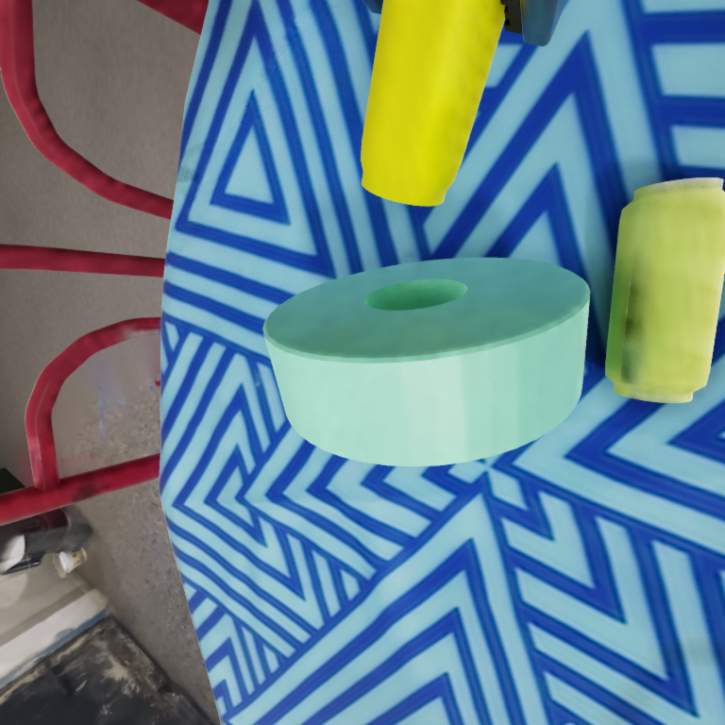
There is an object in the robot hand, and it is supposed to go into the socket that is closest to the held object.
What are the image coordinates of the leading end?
[402, 190]

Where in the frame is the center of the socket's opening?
[414, 293]

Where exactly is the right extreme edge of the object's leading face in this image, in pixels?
[443, 199]

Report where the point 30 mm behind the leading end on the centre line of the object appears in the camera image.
[444, 8]

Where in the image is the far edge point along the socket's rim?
[413, 280]

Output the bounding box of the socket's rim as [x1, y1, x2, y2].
[364, 279, 467, 310]

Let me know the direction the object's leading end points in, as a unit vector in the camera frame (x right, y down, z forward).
[-0.17, 0.77, 0.62]

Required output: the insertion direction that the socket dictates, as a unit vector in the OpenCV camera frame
[0.16, 0.90, 0.41]

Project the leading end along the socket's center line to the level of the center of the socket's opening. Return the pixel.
[413, 295]

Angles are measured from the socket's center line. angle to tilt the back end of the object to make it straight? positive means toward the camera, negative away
-13°

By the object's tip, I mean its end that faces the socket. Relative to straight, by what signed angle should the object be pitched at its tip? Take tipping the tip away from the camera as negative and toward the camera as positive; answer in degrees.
+13°

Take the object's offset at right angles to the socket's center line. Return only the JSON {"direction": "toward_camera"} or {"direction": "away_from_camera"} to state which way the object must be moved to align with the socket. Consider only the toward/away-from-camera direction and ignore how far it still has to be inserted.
{"direction": "away_from_camera"}

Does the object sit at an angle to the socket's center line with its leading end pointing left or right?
left

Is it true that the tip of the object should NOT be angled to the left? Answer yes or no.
yes
